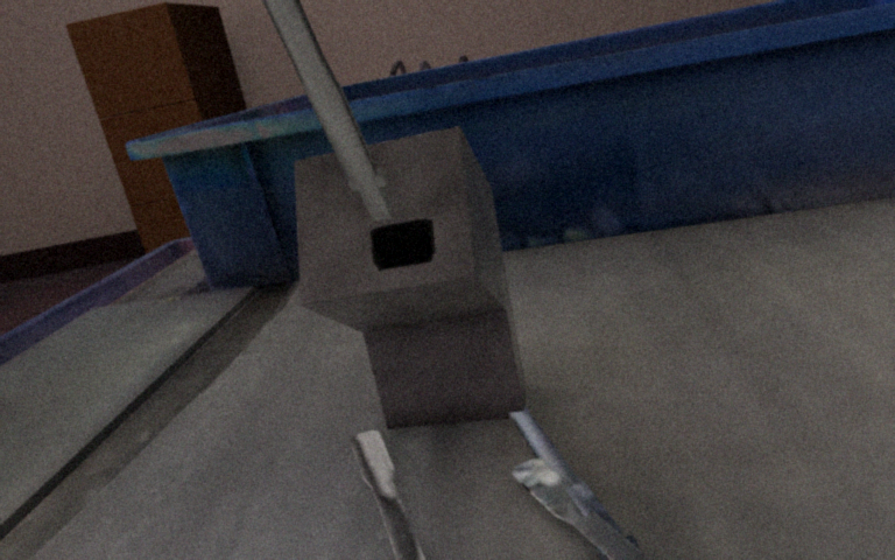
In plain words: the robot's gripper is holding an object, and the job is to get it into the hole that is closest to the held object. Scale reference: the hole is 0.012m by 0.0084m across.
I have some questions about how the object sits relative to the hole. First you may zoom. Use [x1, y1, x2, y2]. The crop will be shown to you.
[260, 100, 490, 330]
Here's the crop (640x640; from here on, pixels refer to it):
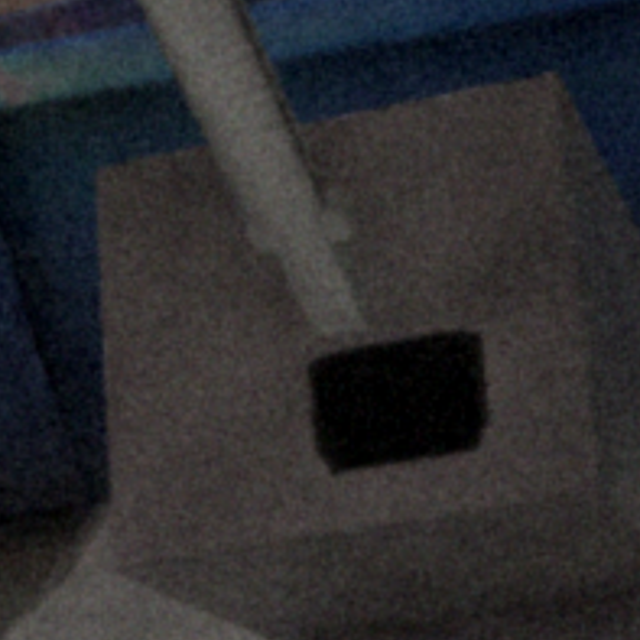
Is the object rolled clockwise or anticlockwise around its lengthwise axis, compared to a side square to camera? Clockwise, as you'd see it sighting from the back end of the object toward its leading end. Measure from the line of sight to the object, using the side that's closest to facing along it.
Clockwise
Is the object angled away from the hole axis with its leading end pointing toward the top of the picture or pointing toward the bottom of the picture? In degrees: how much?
Down, 23.5°
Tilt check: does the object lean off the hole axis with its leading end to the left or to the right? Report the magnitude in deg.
Right, 0.6°
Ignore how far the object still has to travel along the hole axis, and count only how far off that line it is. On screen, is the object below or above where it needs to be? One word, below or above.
above
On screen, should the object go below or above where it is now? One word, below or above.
below
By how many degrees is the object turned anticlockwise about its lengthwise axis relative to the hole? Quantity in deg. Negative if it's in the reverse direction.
-2.2
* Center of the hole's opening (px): [398, 401]
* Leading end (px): [343, 319]
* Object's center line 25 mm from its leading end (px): [218, 48]
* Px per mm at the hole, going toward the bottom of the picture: 13.3
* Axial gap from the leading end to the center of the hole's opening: 0.0029 m
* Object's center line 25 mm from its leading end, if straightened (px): [203, 186]
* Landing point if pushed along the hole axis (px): [356, 331]
